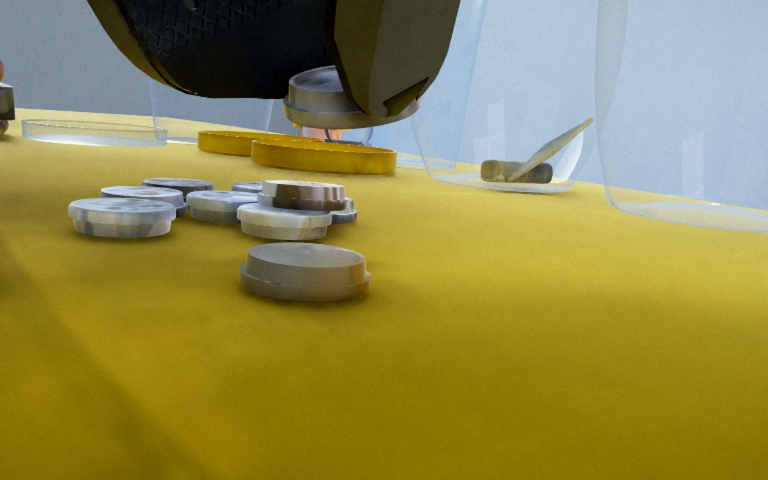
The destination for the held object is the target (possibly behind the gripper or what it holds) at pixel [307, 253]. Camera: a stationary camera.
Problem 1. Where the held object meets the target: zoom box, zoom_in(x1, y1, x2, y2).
zoom_in(180, 10, 510, 340)
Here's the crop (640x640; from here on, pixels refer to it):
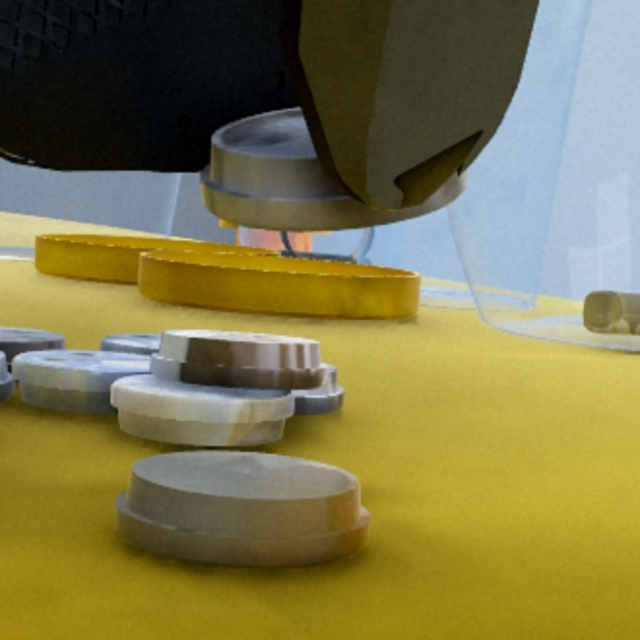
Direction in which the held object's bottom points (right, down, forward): [0.06, 0.90, 0.42]
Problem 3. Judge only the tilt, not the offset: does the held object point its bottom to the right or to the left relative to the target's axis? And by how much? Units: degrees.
9° right
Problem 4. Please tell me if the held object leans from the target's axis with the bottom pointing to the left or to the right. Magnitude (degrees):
9° right
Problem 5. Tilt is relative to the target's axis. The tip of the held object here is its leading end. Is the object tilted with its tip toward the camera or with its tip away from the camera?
It's tilted 15° with its tip away from the camera.
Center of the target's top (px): [246, 472]
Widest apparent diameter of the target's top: 229 px
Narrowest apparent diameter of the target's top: 46 px
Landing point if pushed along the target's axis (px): [316, 477]
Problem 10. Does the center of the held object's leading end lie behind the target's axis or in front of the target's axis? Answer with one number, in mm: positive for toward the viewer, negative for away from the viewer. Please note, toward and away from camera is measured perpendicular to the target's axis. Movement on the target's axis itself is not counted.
+0.6
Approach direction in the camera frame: [-0.08, 0.98, 0.17]
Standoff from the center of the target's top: 28.4 mm
